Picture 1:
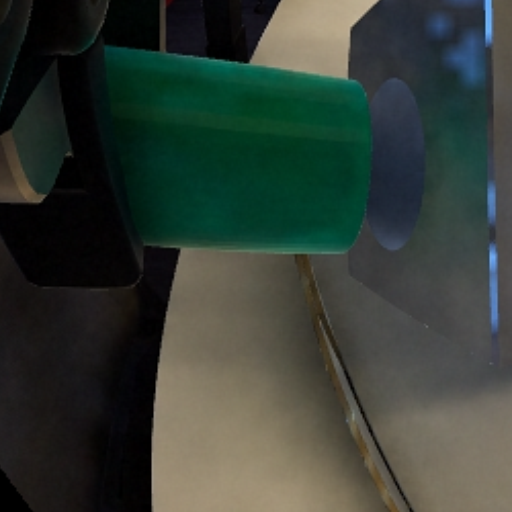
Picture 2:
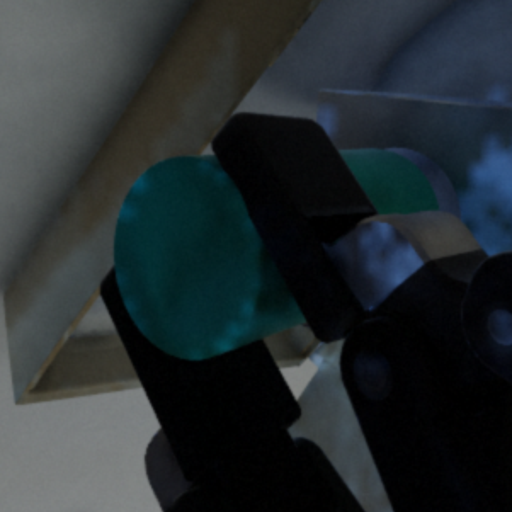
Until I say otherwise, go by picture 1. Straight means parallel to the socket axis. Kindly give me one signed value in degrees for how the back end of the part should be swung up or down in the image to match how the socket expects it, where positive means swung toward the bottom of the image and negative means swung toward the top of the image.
+4°
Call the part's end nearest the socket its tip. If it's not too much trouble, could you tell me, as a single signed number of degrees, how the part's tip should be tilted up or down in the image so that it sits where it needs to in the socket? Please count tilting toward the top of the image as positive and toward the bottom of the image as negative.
+4°
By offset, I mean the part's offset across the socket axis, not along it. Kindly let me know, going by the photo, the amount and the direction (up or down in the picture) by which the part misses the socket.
Down, 1 mm
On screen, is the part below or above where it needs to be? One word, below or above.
below
